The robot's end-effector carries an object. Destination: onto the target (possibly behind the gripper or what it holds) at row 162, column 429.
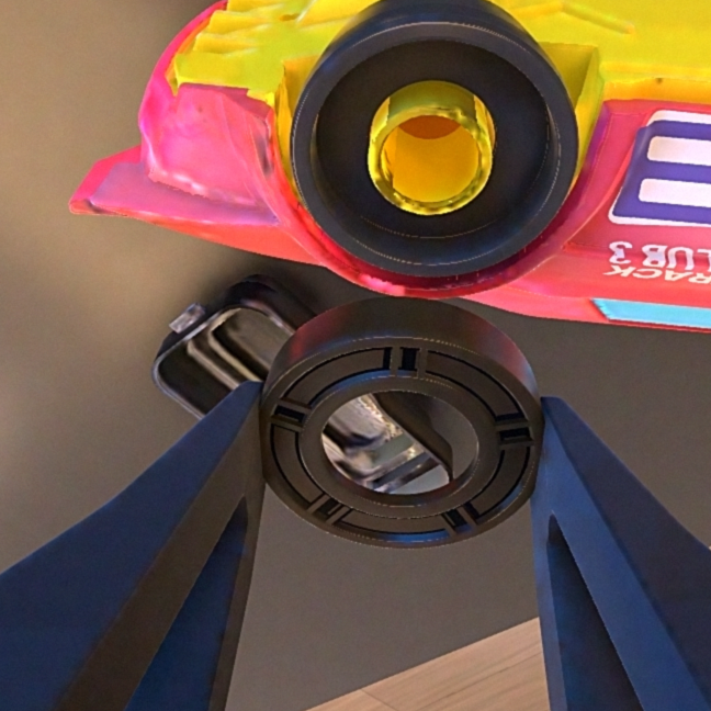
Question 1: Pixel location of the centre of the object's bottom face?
[400, 406]
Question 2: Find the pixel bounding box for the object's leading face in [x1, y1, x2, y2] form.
[265, 295, 538, 500]
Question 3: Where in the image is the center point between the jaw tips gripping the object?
[400, 423]
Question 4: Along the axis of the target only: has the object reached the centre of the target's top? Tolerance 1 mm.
no
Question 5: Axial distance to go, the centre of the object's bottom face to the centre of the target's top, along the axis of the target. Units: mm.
31.6 mm
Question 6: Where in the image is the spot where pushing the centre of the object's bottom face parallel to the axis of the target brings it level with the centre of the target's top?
[405, 276]
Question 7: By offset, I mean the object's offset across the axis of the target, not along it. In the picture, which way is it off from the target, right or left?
left
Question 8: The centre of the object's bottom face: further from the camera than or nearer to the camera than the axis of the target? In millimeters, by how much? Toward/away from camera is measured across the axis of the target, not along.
22.6 mm further
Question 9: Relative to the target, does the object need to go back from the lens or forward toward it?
Forward toward the lens, 22.6 mm.
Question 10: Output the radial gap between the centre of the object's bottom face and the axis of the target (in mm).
22.9
